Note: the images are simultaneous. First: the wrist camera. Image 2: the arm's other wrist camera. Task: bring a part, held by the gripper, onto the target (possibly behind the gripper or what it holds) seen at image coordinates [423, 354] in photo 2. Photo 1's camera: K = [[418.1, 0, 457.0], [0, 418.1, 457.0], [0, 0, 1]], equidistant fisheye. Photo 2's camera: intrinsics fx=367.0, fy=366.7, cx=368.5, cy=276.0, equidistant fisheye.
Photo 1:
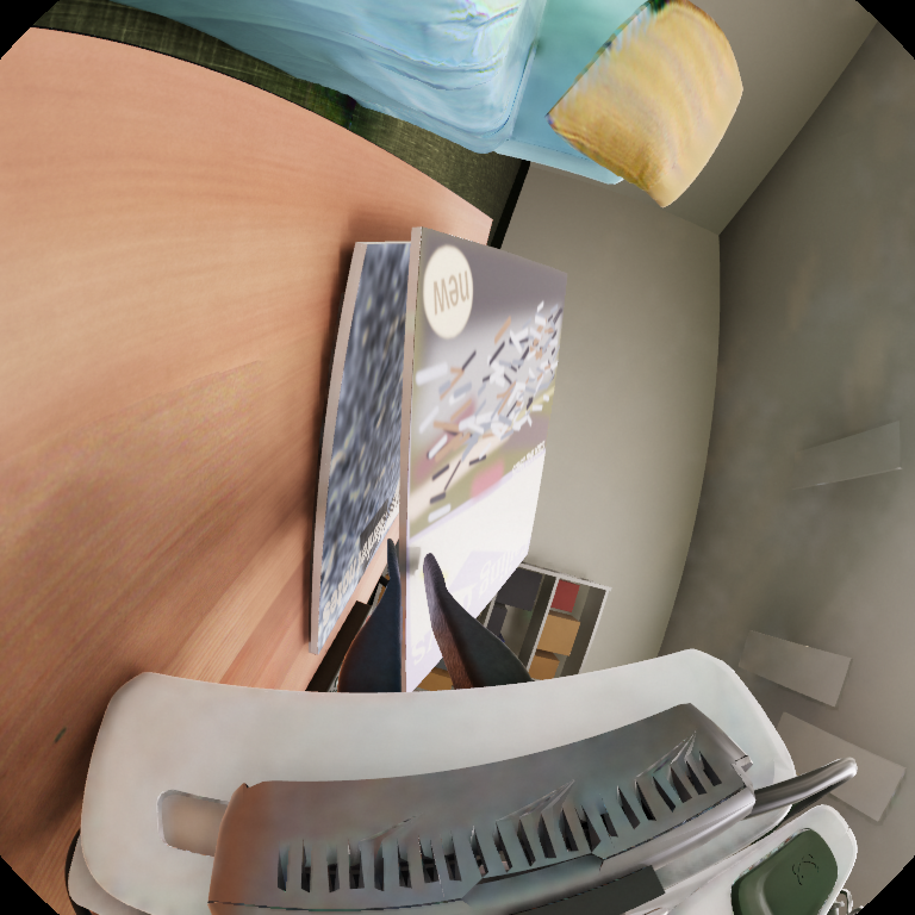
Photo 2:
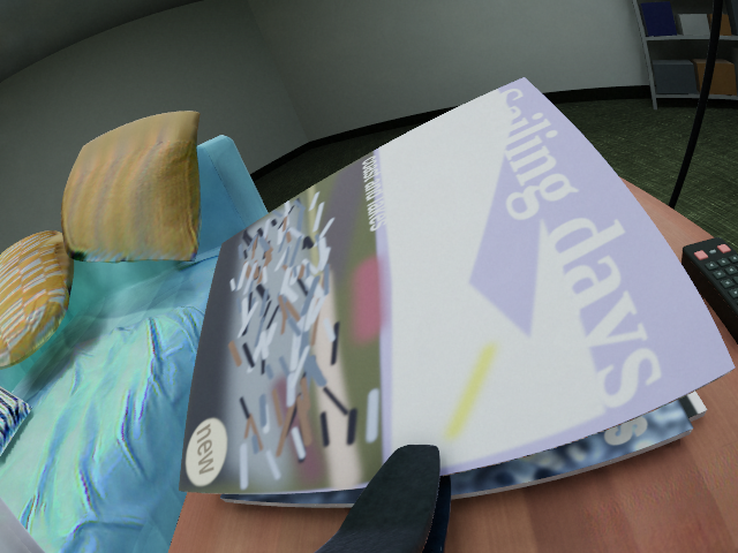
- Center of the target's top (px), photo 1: [388, 434]
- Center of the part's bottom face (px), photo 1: [493, 463]
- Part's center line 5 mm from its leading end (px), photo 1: [500, 465]
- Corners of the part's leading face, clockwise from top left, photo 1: [409, 226], [562, 272], [522, 552], [400, 693]
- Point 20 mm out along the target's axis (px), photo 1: [414, 442]
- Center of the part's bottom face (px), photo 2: [363, 279]
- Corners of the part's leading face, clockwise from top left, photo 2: [226, 244], [526, 83], [729, 371], [185, 494]
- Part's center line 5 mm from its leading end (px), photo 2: [358, 274]
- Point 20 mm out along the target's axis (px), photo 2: [415, 332]
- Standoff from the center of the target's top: 76 mm
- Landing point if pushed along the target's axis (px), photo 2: [407, 378]
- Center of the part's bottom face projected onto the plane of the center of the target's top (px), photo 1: [382, 429]
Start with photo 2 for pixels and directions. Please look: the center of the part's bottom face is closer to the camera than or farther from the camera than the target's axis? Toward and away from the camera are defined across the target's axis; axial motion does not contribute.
Closer
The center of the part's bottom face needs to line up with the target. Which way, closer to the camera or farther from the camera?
Farther
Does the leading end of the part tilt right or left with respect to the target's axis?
Right
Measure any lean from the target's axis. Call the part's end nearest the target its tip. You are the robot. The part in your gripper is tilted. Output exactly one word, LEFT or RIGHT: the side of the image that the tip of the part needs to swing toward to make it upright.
LEFT
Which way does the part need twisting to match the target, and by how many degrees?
Counterclockwise, 2°
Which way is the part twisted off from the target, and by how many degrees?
Clockwise, 2°
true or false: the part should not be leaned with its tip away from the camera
true
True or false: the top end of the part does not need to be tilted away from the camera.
False
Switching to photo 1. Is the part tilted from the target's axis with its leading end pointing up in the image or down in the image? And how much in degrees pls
Down, 1°
